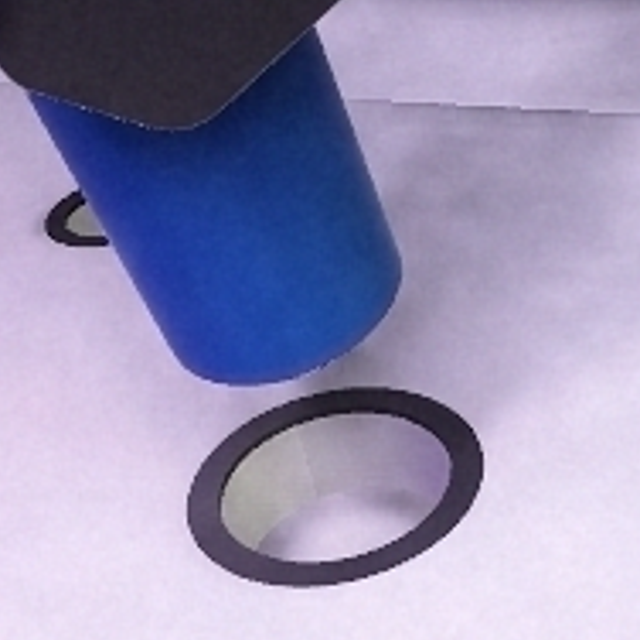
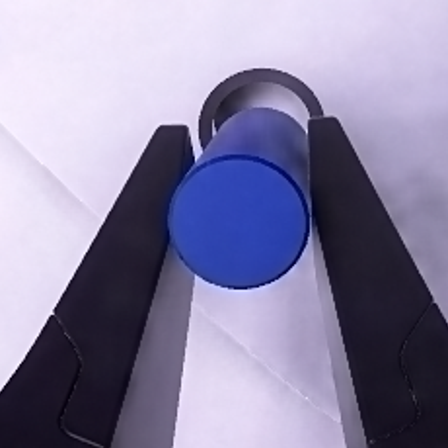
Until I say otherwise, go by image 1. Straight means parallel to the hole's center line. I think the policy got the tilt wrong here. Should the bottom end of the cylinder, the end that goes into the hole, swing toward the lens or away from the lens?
toward

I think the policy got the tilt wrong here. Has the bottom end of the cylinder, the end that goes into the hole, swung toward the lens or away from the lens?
away

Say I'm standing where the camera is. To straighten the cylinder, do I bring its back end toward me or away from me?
Away

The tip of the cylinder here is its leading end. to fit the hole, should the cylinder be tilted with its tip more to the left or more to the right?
left

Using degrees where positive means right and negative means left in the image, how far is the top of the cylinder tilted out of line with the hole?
-8°

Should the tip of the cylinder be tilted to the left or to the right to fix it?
The tip should be tilted to the left.
